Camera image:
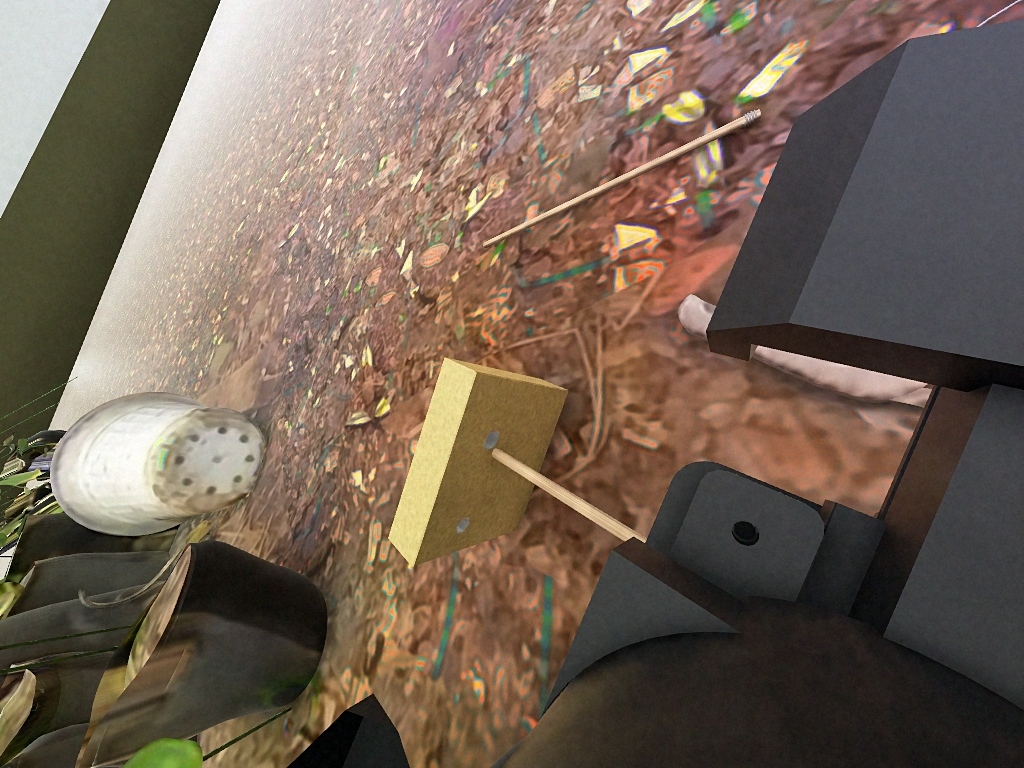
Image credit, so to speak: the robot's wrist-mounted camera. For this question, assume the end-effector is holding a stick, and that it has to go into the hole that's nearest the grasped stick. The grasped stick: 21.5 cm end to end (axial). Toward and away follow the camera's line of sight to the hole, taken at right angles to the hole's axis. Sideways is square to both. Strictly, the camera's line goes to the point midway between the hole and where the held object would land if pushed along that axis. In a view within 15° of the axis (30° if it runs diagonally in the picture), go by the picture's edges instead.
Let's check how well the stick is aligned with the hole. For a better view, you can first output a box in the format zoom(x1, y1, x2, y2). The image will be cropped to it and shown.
zoom(430, 410, 530, 510)
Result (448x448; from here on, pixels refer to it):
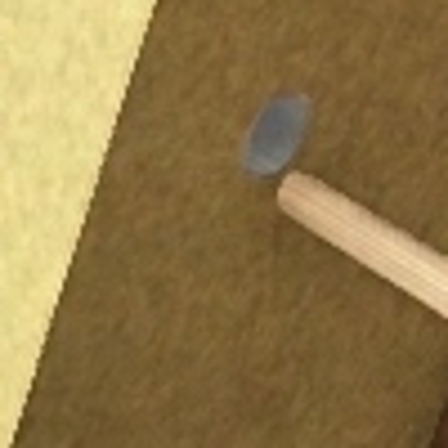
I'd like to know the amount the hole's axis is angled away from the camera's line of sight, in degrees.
53°
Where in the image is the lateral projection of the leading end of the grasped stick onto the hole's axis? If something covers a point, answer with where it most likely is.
(299, 149)
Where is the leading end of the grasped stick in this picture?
(289, 189)
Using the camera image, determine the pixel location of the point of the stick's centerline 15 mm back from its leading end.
(384, 248)
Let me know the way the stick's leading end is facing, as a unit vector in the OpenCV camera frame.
[-0.72, -0.31, 0.62]
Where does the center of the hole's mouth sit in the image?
(276, 135)
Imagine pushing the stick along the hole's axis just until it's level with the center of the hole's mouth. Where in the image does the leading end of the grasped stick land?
(267, 174)
